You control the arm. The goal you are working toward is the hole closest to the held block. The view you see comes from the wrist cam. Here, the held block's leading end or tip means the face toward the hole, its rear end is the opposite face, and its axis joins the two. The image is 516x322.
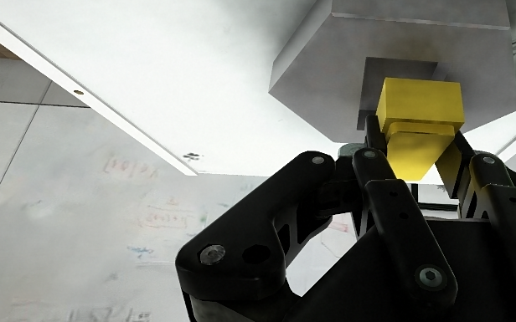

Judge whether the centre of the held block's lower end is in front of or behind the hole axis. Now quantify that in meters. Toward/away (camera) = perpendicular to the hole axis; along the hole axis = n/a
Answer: 0.003 m behind
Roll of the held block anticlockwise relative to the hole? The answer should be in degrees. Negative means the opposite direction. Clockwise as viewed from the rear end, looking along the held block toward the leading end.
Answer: -1
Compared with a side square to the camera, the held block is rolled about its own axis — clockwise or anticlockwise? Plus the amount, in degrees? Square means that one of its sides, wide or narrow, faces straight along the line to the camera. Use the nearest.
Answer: 13 degrees clockwise
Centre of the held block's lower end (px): [406, 117]
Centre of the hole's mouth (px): [395, 102]
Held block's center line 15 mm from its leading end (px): [407, 144]
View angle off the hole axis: 59 degrees
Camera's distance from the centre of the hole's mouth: 17.0 cm
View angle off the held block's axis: 61 degrees
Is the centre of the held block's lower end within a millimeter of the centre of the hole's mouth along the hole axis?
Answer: No
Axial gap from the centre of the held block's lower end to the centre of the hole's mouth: 0.007 m
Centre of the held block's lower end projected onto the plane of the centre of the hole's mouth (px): [406, 105]
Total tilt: 1 degree
